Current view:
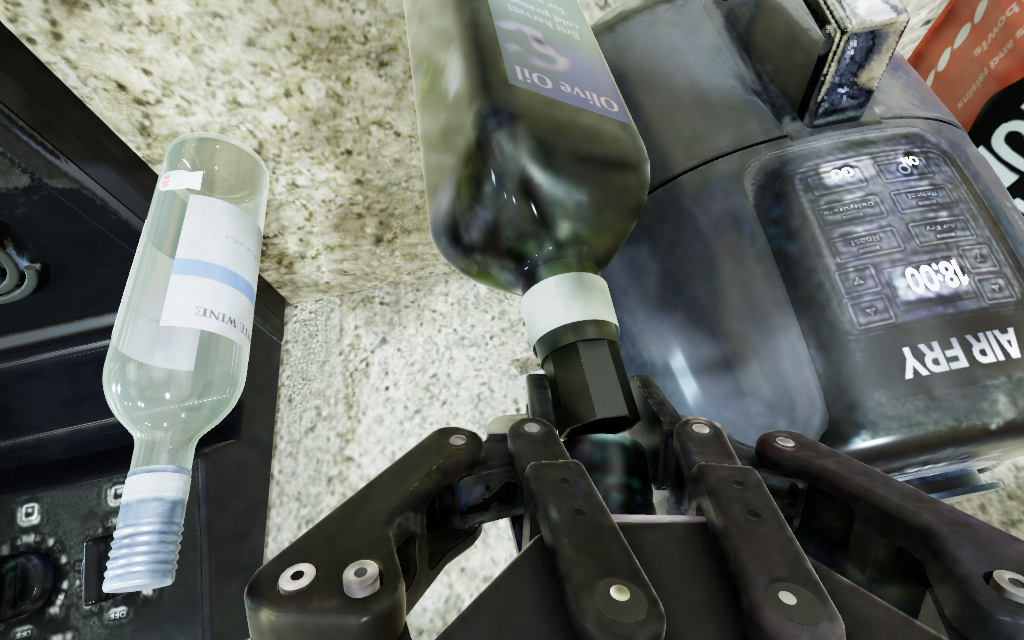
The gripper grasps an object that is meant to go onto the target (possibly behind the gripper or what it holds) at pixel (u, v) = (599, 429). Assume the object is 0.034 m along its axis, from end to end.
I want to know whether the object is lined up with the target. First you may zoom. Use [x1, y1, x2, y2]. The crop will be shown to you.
[500, 350, 680, 530]
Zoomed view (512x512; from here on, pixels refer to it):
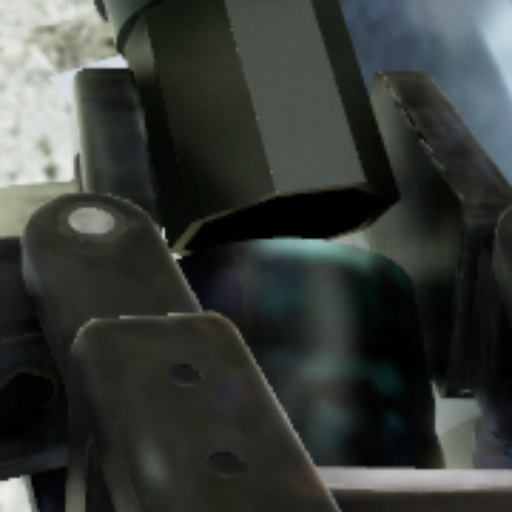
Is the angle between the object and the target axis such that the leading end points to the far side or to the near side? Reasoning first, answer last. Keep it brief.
If it were straight, the object would be seen about 78° from end-on
It's seen about 66° from end-on
Its rear end leans 78 - 66 = 12° to the near side, so its leading end points to the far side
Final answer: Far side
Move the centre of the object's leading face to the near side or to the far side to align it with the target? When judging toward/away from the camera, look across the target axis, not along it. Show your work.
Leading end at (271, 302), target at (282, 226)
Gap along the axis ≈ 6.8 mm
Pushed straight on, it lands at (256, 243)
Its miss has a component of 10.5 px to the far side
Scale that way ≈ 2.4 px/mm
Offset = 10.5 / 2.4 = 4.4 mm
Final answer: Near side
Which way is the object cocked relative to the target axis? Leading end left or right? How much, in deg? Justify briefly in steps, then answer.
Leading end at (271, 302)
10 mm back along its center line: (281, 392)
If it were straight, that would be at (295, 395)
The difference has a component of 12.5 px left
At about 9.48 px/mm, that's 12.5 / 9.48 = 1.3 mm
Its rear end leans asin(1.3 / 10) = 7° that way, so its leading end points right
Final answer: 7 degrees right
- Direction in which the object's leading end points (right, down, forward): [0.01, -0.76, 0.65]
